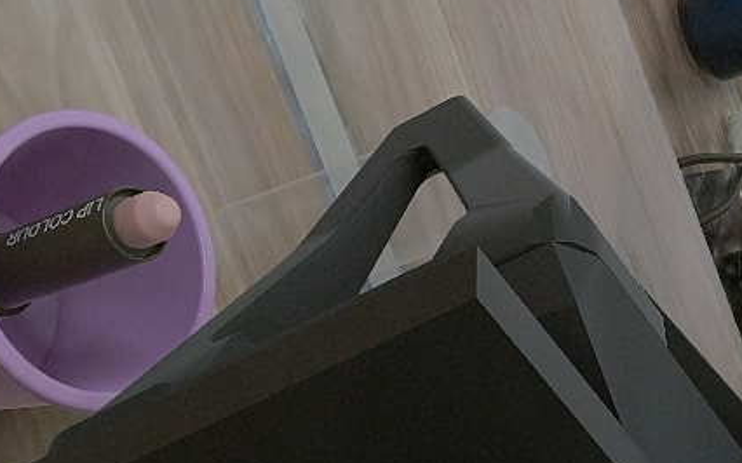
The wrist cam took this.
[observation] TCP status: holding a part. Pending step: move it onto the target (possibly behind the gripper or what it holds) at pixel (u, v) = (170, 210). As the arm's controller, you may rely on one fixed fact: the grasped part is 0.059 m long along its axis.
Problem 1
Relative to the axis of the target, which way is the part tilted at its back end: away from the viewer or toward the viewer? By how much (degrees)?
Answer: Away, 2°

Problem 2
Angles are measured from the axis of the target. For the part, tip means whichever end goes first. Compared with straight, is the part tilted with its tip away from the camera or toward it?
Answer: It's tilted with its tip toward the camera.

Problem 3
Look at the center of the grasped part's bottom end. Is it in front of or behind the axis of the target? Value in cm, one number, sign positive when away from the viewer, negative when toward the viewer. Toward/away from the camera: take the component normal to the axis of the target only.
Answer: -0.76

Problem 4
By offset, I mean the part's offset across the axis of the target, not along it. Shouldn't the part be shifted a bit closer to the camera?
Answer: No

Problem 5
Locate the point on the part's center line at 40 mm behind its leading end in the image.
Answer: (426, 197)

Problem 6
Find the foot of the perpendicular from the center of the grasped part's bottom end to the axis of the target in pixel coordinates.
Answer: (251, 181)

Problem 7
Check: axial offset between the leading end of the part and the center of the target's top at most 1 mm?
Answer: No

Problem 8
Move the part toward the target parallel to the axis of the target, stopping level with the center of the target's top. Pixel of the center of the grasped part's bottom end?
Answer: (162, 283)

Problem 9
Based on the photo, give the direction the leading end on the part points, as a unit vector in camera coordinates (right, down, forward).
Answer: [-0.84, 0.30, 0.45]
